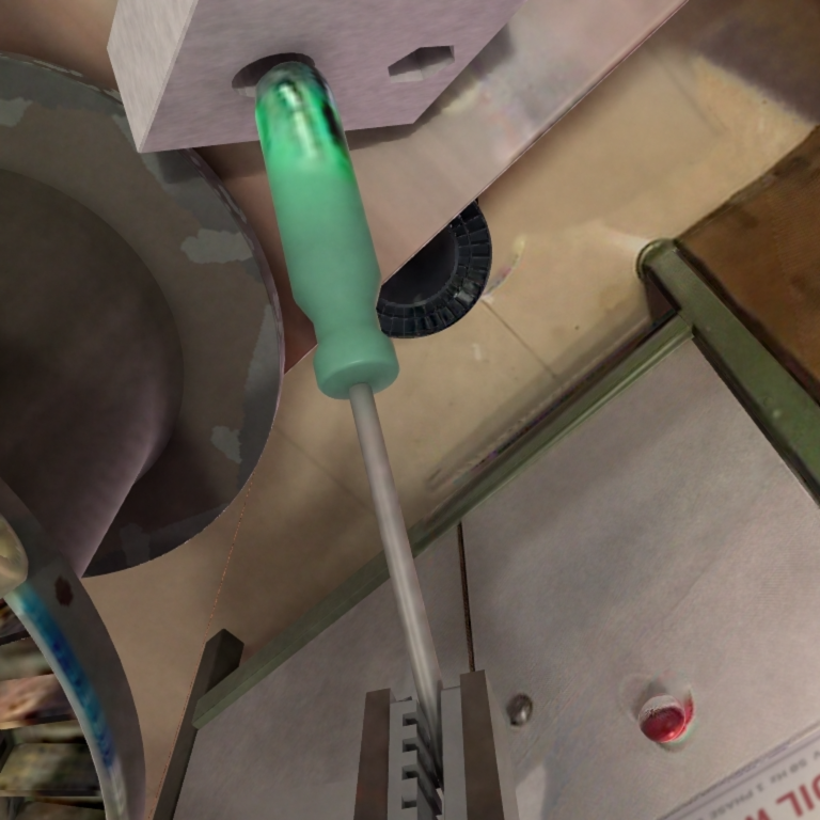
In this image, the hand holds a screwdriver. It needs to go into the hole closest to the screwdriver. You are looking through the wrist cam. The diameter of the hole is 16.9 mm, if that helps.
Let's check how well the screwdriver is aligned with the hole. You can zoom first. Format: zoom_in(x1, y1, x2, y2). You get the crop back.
zoom_in(60, 0, 540, 480)
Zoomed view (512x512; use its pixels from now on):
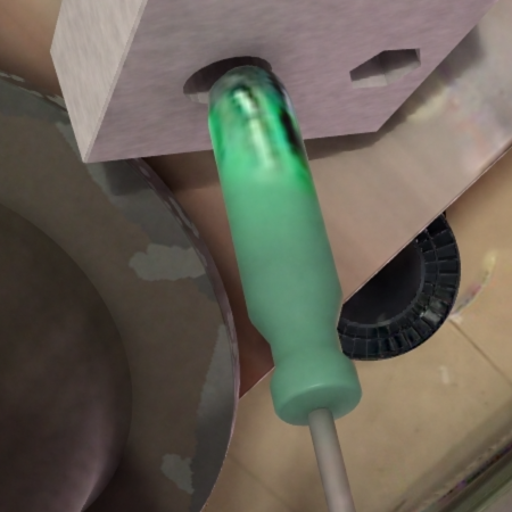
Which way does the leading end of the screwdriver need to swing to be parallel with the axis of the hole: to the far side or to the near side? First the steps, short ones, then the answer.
If it were straight, the screwdriver would be seen about 66° from end-on
It's seen about 47° from end-on
Its back end leans 66 - 47 = 19° to the near side, so its leading end points to the far side
So: Near side
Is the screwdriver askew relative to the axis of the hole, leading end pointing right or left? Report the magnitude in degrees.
3 degrees right
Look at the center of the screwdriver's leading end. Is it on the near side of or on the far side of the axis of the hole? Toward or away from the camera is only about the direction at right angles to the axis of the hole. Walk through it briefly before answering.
Leading end at (244, 86), hole at (227, 80)
Gap along the axis ≈ 3.3 mm
Pushed straight in, it lands at (239, 69)
Its miss has a component of 7.1 px to the near side
Scale that way ≈ 2.48 px/mm
Offset = 7.1 / 2.48 = 2.9 mm
So: Near side
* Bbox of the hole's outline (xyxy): [183, 55, 272, 103]
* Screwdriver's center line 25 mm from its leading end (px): (271, 197)
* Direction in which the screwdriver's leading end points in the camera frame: [-0.23, -0.90, 0.38]
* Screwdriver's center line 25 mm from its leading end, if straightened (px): (284, 216)
